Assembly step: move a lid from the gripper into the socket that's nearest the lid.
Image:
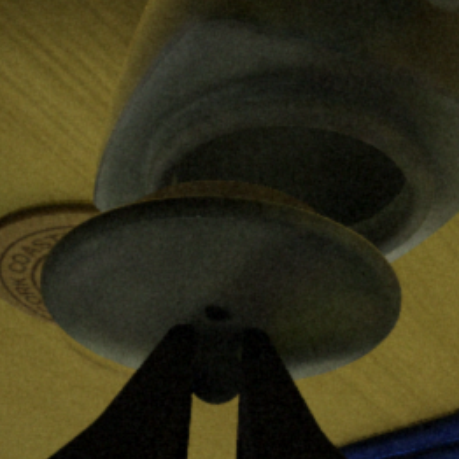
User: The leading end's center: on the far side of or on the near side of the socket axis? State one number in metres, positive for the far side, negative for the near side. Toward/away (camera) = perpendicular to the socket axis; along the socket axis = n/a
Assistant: 0.001
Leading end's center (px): [225, 246]
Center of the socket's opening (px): [289, 207]
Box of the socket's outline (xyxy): [169, 128, 412, 268]
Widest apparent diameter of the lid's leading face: 224 px
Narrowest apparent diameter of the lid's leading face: 122 px
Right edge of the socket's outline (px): [410, 215]
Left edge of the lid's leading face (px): [113, 240]
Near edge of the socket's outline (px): [299, 127]
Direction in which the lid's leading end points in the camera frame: [0.04, -0.83, 0.56]
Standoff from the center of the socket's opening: 0.008 m
